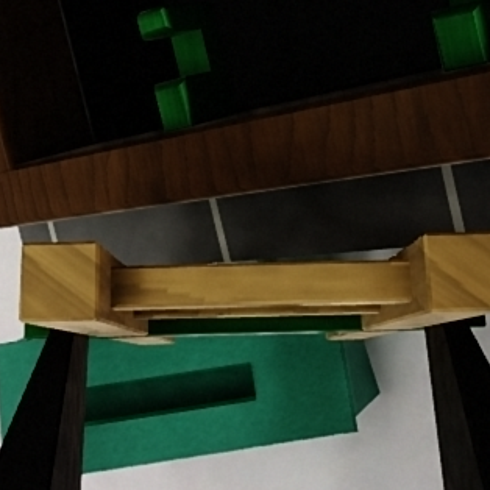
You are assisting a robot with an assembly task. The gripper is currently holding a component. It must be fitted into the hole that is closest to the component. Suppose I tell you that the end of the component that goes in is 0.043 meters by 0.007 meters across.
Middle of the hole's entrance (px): (148, 397)
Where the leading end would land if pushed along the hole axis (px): (249, 323)

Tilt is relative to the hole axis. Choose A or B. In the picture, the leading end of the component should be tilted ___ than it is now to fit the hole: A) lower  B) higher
B

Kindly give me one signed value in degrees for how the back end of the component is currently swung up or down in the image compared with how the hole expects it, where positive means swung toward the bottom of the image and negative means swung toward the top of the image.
-2.7°

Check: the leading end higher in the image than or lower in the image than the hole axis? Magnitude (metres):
0.0148 m higher

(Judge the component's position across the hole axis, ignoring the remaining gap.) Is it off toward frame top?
Yes
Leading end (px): (249, 323)

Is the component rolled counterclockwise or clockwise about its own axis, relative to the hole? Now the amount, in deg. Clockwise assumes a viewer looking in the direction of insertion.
7.1° clockwise

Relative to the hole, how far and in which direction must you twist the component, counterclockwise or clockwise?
Twist it 7.1° counterclockwise.

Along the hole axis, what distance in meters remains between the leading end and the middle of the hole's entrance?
Can't tell exactly when looking along the axis: probably 0.0080 to 0.0260 m. A look from the side would settle it.
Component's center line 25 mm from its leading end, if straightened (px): (250, 323)
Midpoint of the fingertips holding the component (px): (254, 278)
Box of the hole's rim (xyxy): [39, 361, 256, 433]
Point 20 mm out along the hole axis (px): (135, 407)

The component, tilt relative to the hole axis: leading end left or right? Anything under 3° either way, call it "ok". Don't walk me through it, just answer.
ok
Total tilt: 2.7°
